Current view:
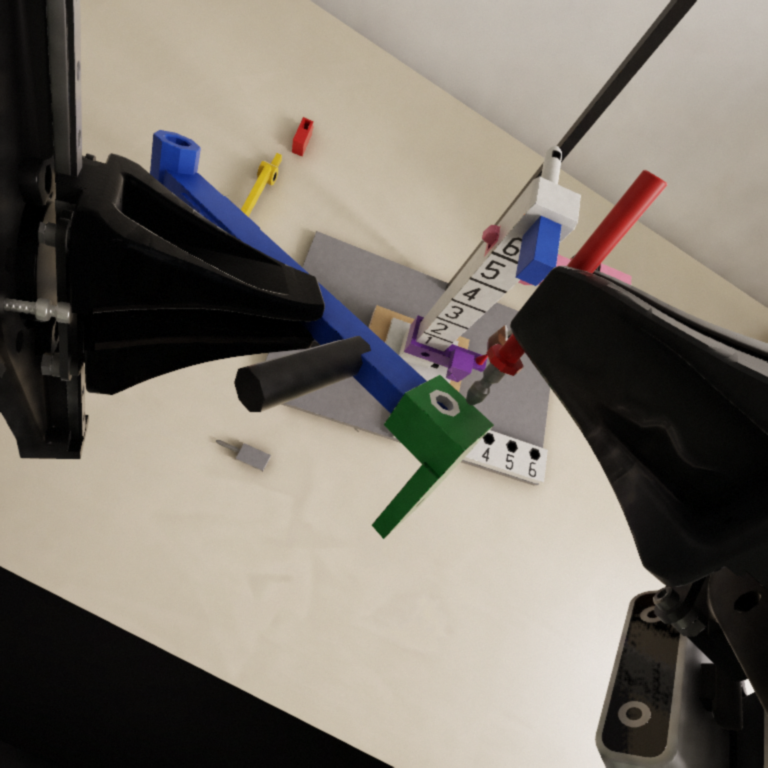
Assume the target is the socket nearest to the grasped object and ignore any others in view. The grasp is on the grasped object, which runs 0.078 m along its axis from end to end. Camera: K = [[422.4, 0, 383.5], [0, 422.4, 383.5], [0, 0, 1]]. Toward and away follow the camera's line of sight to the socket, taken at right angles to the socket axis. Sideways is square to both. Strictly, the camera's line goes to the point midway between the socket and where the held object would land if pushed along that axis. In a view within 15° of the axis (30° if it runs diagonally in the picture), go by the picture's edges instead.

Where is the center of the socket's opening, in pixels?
[444, 403]

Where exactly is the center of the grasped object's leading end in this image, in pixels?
[469, 402]

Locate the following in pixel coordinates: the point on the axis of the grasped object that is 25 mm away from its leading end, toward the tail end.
[514, 347]

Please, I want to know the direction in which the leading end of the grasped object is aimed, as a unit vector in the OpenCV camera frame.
[-0.43, 0.69, 0.59]

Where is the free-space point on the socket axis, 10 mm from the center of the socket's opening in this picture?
[460, 382]

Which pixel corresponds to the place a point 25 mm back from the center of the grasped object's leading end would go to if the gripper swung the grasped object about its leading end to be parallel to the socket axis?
[515, 347]

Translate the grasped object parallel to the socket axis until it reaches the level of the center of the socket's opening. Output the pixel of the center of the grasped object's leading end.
[464, 408]

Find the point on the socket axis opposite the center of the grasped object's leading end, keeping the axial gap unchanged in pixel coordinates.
[449, 397]

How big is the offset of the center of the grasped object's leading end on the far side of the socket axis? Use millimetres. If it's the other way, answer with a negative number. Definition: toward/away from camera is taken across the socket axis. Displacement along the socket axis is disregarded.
5.3

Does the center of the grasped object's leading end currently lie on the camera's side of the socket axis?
no

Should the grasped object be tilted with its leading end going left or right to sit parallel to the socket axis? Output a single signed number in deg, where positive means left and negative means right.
0.2

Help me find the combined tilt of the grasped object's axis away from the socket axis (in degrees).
0.3
